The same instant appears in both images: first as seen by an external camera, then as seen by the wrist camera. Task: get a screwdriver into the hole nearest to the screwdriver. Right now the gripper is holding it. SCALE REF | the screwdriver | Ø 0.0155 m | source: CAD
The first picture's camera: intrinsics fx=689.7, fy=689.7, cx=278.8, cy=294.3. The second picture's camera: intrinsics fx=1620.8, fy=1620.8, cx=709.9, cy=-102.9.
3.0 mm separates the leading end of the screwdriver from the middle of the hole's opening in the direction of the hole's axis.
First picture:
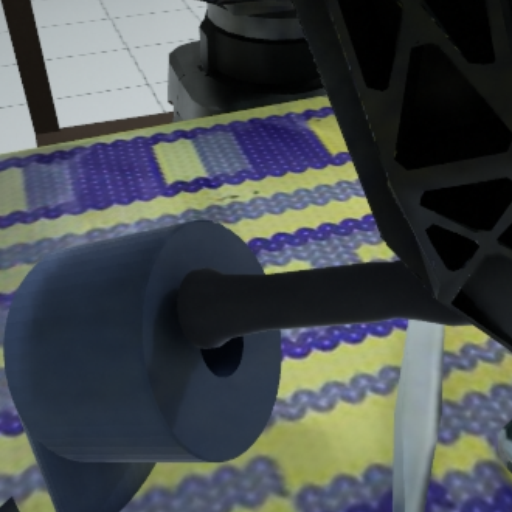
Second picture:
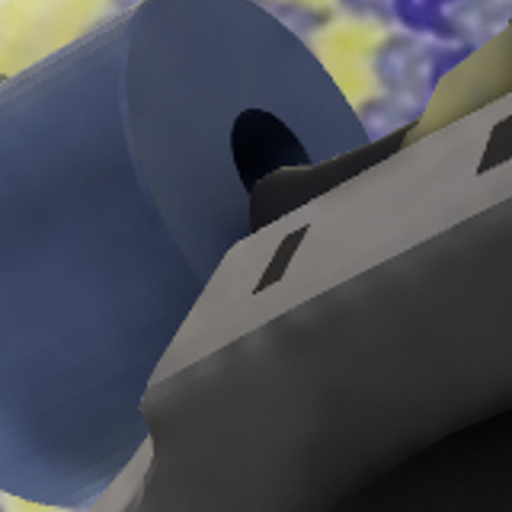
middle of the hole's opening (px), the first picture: (222, 338)
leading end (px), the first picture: (198, 308)
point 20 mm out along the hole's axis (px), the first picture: (305, 330)
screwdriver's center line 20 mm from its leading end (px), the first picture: (288, 300)
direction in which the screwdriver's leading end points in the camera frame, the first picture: [-0.88, 0.09, 0.47]
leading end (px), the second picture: (289, 242)
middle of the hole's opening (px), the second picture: (277, 170)
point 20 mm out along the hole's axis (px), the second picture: (415, 95)
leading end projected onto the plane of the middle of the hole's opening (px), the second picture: (268, 253)
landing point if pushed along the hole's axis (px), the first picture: (186, 310)
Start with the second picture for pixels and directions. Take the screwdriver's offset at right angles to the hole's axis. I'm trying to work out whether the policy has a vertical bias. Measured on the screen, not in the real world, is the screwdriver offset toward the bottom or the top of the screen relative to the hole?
Bottom
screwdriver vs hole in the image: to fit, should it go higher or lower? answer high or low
high
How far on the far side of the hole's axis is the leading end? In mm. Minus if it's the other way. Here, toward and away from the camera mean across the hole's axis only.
-10.2
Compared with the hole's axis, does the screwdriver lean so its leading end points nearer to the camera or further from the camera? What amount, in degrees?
2° nearer
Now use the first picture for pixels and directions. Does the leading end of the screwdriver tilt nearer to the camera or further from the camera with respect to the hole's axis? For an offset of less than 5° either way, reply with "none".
none
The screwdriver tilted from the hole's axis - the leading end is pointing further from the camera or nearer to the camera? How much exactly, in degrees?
1° nearer
